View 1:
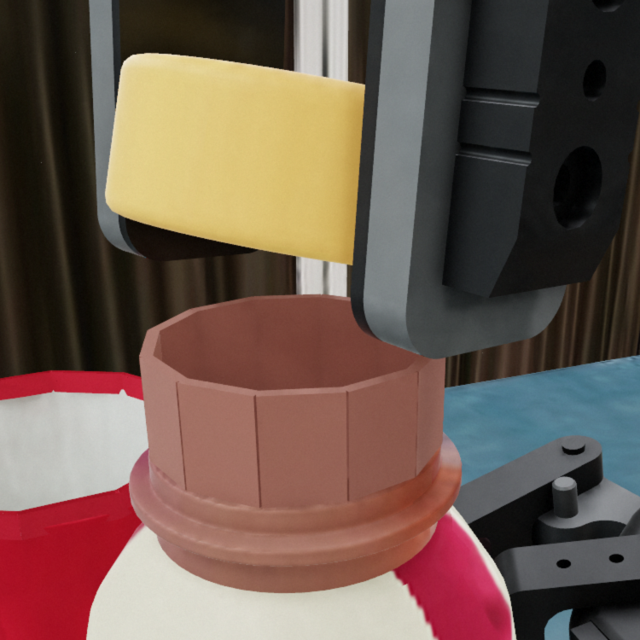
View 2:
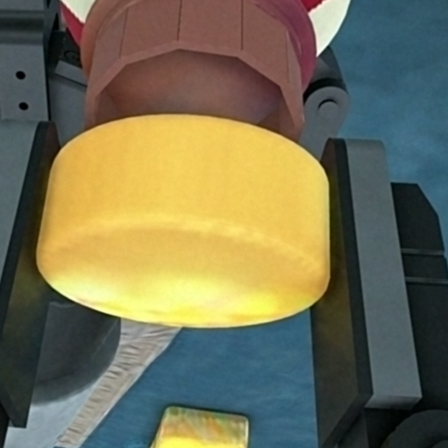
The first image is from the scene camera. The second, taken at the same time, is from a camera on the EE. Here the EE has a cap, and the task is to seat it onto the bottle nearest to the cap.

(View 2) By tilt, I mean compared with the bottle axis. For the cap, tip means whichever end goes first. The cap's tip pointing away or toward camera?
toward
